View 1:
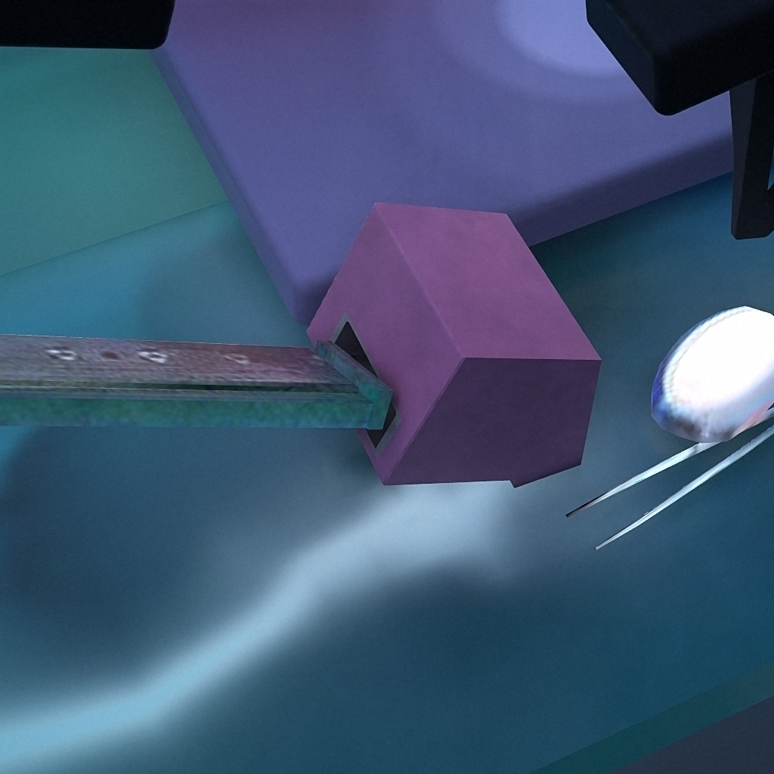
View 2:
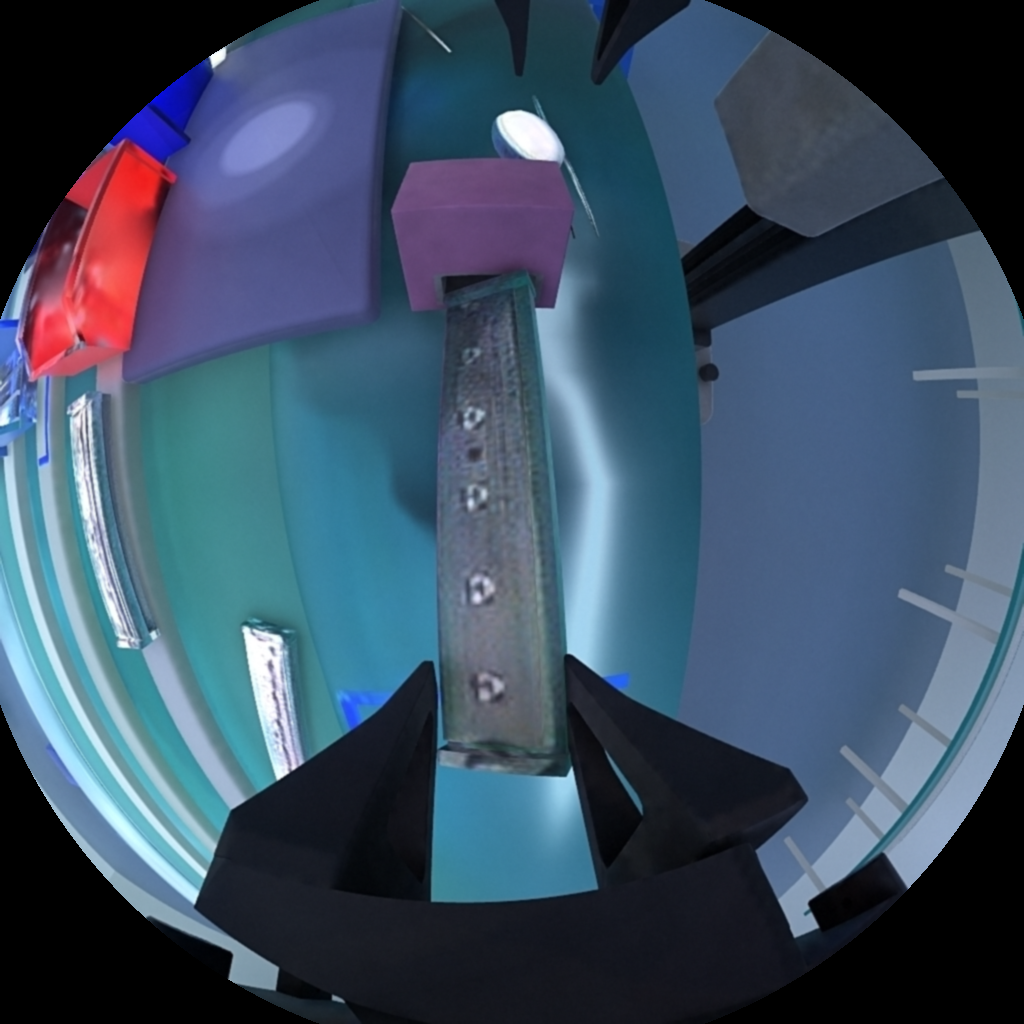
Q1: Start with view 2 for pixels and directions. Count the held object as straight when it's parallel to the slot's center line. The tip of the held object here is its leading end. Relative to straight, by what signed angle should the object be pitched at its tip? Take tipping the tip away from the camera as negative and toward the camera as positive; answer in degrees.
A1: +2°
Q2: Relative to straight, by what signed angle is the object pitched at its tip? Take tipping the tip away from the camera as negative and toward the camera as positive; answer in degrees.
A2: -2°
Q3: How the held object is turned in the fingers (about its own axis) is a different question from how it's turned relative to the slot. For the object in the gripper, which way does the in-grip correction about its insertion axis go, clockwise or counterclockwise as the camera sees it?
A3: clockwise
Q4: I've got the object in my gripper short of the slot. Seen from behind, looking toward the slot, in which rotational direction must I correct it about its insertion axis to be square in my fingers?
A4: Clockwise
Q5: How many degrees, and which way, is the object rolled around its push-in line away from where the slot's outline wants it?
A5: 22° counterclockwise.
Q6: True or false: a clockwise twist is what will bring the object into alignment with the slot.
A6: True
